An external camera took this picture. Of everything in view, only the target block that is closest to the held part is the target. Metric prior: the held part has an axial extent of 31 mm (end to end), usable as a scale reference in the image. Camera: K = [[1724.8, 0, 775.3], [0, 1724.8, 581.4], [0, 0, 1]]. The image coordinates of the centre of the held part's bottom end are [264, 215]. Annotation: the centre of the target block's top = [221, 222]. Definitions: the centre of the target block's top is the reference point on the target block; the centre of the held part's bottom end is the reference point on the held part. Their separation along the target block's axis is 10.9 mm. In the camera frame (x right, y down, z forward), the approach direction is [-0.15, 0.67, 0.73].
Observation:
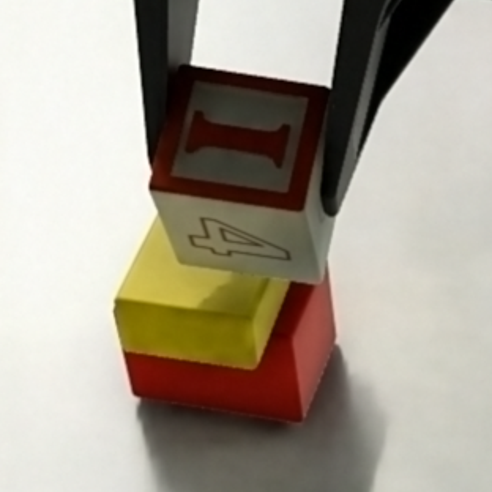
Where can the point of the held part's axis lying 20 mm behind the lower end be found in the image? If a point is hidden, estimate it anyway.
[249, 163]

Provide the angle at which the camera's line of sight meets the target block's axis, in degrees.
54

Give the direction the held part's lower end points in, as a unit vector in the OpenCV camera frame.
[-0.13, 0.33, 0.94]

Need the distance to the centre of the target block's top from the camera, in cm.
40.6 cm

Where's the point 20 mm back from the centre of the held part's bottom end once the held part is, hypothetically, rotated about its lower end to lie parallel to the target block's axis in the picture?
[257, 134]

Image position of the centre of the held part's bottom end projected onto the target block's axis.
[216, 181]

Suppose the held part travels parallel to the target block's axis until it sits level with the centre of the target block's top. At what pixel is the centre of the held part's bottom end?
[267, 257]

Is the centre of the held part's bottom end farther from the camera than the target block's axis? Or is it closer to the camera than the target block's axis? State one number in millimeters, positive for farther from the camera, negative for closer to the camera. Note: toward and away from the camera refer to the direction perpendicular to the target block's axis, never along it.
-13

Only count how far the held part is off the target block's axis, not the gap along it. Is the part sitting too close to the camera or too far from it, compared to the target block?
Too close

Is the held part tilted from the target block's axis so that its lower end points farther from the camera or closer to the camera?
farther

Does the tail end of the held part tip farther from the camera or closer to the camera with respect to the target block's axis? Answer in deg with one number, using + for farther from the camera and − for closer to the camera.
-22

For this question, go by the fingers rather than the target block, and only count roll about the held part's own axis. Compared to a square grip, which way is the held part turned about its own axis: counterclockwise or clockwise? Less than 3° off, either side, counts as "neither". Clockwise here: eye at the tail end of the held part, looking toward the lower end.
neither

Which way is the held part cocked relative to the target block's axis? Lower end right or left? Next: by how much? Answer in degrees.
6° right

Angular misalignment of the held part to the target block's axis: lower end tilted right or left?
right

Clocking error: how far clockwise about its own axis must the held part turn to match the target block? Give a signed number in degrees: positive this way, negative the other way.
1
